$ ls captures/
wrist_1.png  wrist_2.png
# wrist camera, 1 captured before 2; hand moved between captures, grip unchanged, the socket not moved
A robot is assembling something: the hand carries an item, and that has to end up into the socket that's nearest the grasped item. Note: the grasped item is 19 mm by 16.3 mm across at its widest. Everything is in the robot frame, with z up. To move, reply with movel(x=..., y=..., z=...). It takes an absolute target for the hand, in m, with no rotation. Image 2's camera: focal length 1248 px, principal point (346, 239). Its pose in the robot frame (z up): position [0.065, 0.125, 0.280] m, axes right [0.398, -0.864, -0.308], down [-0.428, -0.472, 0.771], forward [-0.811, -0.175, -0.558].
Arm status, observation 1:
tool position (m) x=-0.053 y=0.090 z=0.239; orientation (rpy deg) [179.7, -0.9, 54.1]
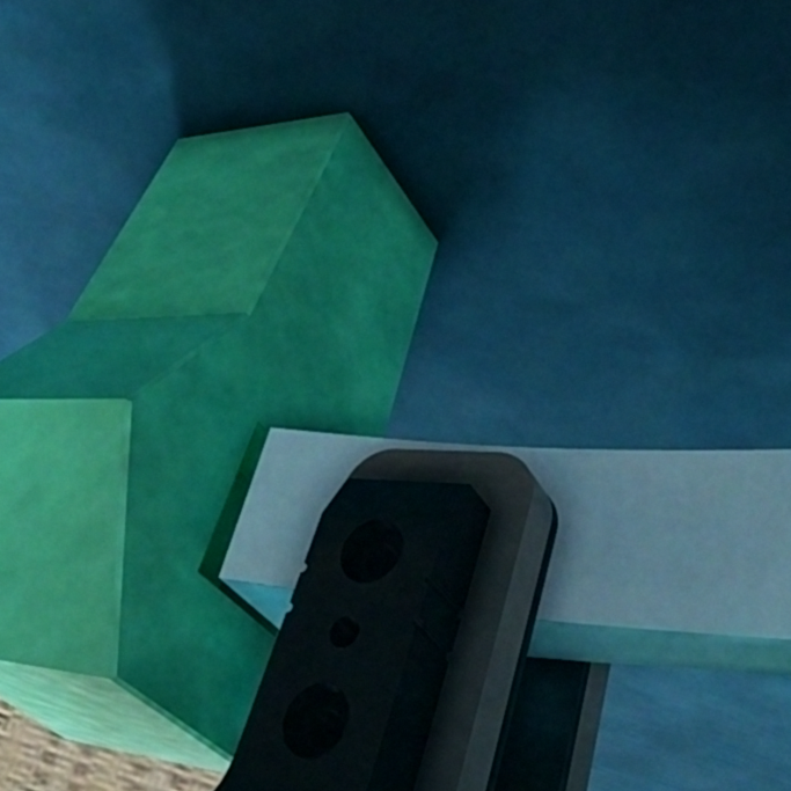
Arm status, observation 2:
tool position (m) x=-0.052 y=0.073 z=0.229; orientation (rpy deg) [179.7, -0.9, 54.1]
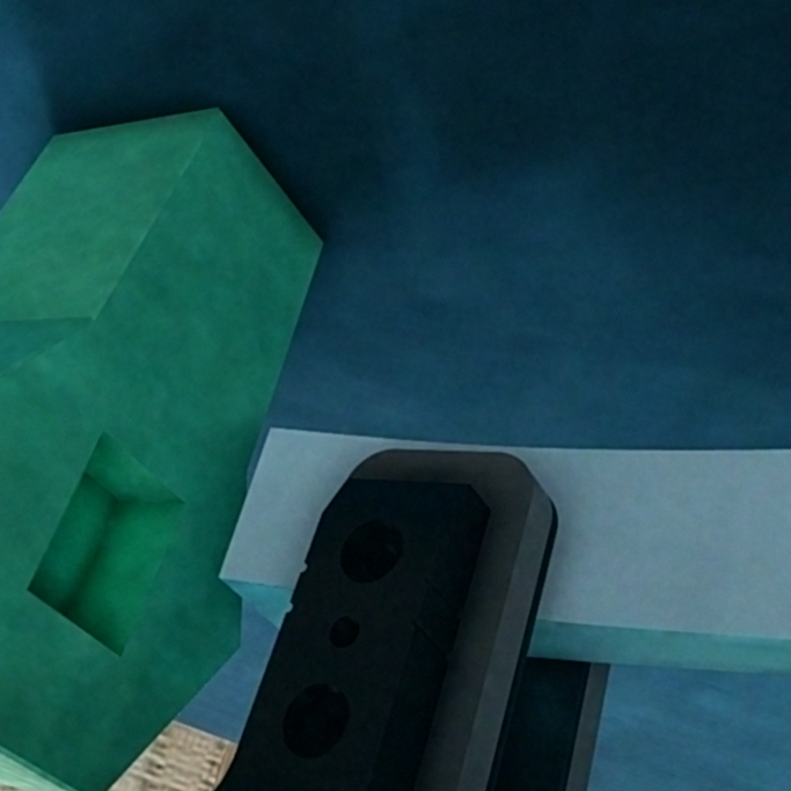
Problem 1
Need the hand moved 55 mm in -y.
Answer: movel(x=-0.052, y=0.018, z=0.229)
